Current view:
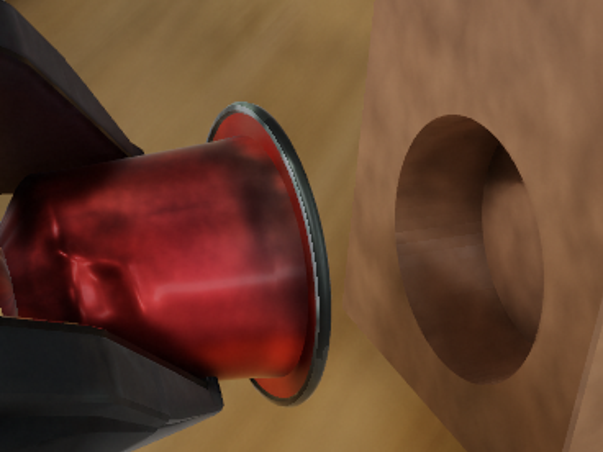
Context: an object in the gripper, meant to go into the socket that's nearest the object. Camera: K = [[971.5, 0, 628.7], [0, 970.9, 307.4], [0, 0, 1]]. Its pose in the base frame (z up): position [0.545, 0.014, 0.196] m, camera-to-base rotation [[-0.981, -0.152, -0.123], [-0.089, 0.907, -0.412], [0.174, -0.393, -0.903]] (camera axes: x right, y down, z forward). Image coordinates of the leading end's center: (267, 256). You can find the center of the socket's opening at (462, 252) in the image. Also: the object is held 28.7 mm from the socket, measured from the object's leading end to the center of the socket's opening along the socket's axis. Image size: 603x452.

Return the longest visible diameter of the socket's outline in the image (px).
273
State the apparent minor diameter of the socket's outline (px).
143
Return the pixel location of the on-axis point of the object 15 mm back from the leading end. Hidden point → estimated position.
(135, 274)
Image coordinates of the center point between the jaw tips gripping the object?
(164, 283)
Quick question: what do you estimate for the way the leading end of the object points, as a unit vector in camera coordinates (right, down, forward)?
[0.75, -0.17, 0.64]
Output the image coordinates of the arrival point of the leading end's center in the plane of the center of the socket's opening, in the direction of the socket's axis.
(468, 229)
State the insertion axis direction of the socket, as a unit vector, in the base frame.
[-0.78, -0.48, -0.39]
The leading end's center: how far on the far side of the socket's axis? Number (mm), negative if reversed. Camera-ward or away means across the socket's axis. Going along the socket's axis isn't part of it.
-3
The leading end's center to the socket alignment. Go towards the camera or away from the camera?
Away
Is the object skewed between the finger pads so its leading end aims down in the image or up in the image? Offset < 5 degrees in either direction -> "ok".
ok
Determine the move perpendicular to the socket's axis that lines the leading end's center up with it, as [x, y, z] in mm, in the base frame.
[0.5, 2.0, -3.6]
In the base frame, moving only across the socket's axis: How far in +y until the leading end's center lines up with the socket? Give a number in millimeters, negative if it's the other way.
+2
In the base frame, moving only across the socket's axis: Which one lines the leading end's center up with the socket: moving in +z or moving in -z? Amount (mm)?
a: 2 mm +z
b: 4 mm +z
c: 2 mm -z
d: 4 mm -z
d
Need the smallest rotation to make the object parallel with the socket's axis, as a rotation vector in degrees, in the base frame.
[0, 0, 0]
